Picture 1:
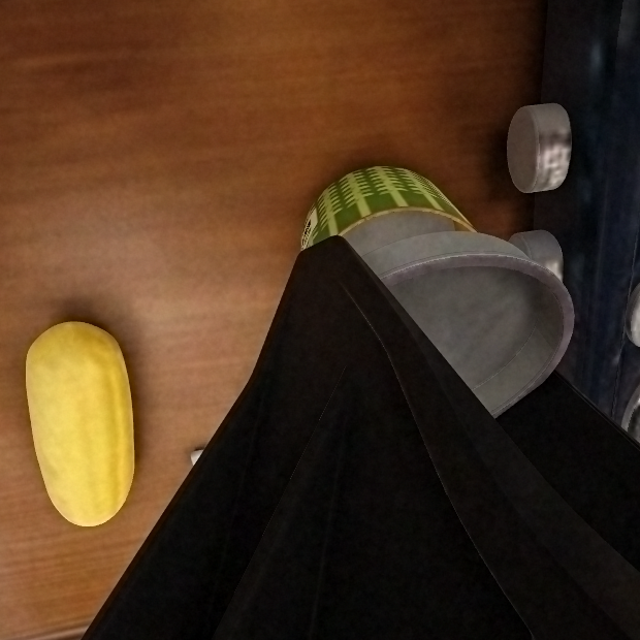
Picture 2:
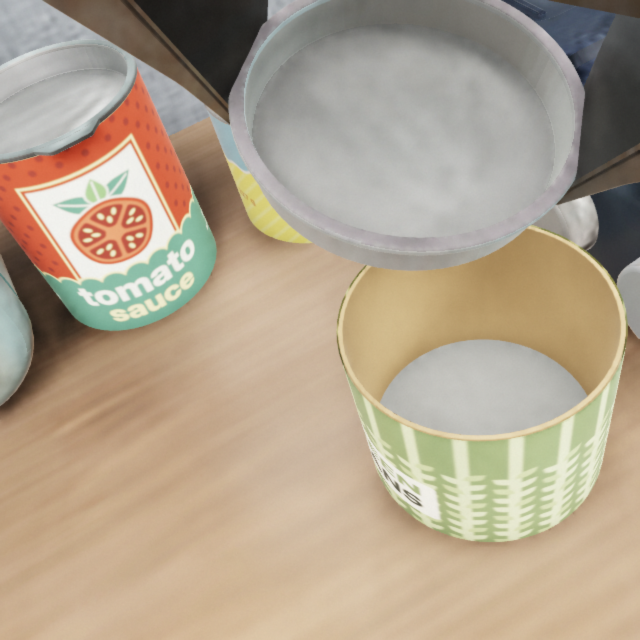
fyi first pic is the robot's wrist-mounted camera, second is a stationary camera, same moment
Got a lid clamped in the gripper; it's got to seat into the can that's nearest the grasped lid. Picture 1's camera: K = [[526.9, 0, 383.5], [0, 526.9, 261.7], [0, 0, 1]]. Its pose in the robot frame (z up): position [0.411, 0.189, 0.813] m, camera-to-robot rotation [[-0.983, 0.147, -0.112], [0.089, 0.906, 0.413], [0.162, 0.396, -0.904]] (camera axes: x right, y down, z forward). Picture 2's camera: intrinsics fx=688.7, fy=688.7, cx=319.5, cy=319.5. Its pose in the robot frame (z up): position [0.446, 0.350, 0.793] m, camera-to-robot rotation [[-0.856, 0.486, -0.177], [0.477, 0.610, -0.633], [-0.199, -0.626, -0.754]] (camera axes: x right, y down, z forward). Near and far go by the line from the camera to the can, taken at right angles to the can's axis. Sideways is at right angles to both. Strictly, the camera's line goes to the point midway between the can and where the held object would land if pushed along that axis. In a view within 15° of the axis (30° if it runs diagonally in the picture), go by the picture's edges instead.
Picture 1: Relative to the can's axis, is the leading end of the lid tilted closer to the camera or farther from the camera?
Closer
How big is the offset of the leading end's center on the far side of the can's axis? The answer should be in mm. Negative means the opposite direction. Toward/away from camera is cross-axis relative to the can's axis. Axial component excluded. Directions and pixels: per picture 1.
-15.8
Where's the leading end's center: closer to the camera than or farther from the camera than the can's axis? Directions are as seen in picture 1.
Closer
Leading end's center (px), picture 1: [419, 332]
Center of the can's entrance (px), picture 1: [404, 303]
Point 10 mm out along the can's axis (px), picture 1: [411, 318]
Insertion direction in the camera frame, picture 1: [-0.16, -0.40, 0.90]
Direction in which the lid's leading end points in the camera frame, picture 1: [-0.25, -0.65, 0.72]
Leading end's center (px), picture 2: [401, 138]
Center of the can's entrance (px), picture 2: [474, 316]
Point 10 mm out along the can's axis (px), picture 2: [473, 286]
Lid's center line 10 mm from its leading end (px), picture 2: [409, 100]
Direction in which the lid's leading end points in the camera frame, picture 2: [-0.02, 0.44, 0.90]
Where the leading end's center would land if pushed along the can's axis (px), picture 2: [421, 285]
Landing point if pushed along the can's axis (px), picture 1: [388, 260]
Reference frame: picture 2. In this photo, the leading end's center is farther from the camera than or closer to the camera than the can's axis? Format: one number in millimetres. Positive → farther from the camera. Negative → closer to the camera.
11.0
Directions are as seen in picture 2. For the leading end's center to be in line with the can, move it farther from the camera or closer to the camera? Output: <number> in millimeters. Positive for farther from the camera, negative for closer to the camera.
-11.0
